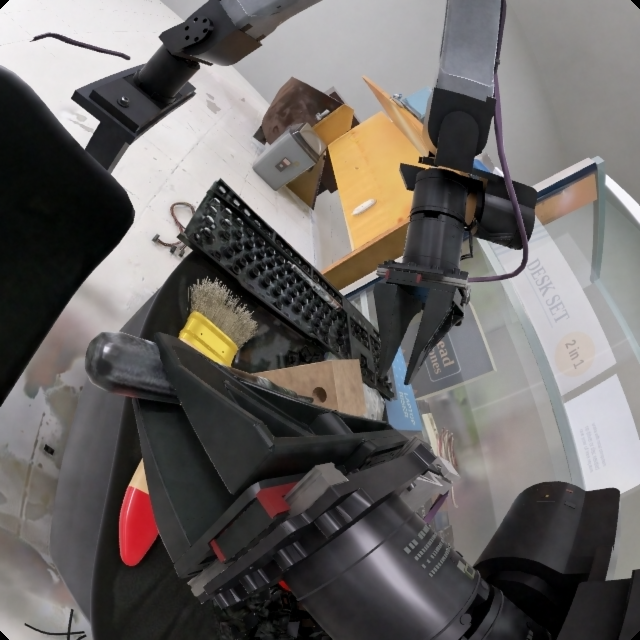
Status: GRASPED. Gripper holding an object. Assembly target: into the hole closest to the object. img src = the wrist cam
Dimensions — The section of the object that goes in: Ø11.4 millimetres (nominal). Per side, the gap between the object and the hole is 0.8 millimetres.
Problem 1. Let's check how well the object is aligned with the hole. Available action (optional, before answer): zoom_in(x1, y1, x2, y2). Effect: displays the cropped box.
zoom_in(290, 360, 390, 460)
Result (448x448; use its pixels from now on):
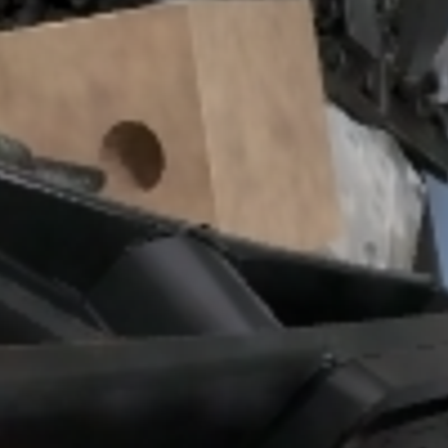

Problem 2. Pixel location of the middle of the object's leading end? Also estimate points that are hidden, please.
[95, 180]

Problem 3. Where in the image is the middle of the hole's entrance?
[131, 158]

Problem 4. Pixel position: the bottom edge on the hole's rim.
[139, 196]

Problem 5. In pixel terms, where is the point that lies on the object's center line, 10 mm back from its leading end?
[59, 175]

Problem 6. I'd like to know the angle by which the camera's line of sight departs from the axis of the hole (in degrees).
32.9°

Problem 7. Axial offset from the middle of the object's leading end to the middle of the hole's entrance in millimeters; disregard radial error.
12 mm

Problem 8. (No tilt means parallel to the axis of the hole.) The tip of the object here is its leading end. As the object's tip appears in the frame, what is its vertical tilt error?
Tip tilted down

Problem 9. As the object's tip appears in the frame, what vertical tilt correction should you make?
Tip tilted up

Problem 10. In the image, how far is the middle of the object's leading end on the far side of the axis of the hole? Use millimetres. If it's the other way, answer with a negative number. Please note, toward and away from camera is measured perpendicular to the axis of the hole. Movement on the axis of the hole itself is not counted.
0

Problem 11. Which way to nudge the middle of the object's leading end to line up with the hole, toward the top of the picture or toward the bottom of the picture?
Up

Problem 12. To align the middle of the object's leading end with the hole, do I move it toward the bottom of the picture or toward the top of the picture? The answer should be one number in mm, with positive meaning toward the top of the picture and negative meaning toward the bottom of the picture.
+2
